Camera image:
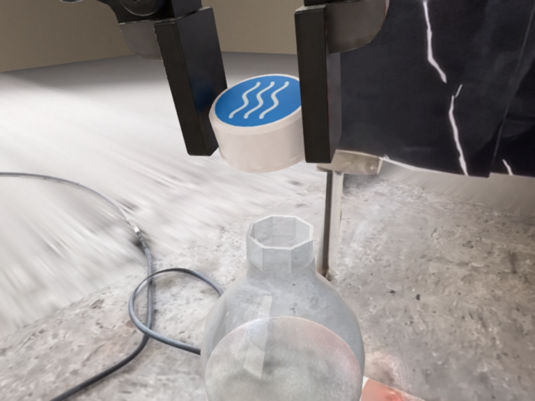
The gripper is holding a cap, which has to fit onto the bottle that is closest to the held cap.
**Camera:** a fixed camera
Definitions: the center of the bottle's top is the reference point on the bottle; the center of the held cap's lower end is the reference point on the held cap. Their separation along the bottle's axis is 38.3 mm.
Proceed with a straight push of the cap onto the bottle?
Not yet. Swing the cap's back end 10 degrees right and 18 degrees to the far side, pivoting on its bottom. Move the cap 3.3 mm right and 8.5 mm to the far side. Then push it straight on.
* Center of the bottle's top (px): (280, 230)
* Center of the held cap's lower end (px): (269, 138)
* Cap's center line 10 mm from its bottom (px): (263, 111)
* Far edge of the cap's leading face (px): (266, 111)
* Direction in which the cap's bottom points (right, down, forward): [0.19, 0.69, 0.69]
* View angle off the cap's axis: 55 degrees
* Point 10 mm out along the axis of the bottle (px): (280, 207)
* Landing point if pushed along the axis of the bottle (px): (271, 243)
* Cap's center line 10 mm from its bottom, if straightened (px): (268, 106)
